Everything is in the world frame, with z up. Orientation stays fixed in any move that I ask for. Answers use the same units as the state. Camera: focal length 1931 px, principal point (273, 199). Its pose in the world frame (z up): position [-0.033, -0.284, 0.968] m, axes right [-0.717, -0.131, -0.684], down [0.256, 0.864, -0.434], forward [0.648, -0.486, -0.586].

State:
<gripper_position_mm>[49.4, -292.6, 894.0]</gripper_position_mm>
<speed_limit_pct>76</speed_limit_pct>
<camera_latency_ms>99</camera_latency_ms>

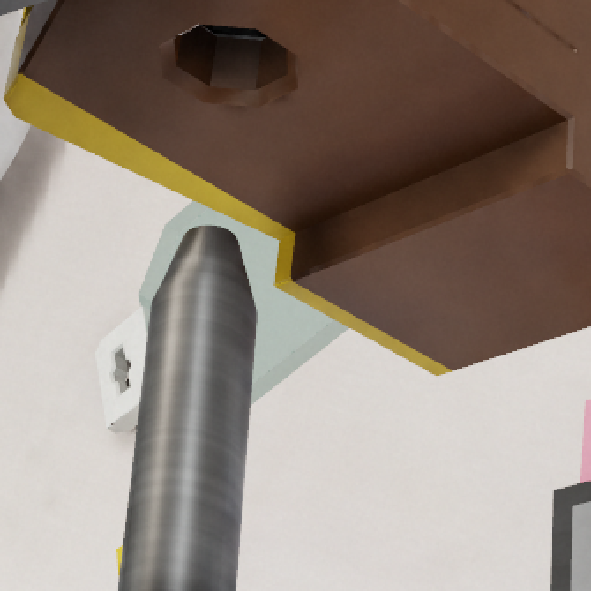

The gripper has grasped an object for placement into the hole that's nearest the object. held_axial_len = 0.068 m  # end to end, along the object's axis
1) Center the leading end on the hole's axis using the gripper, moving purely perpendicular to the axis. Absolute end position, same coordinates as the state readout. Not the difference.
[43.0, -292.8, 900.1]
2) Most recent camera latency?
99 ms
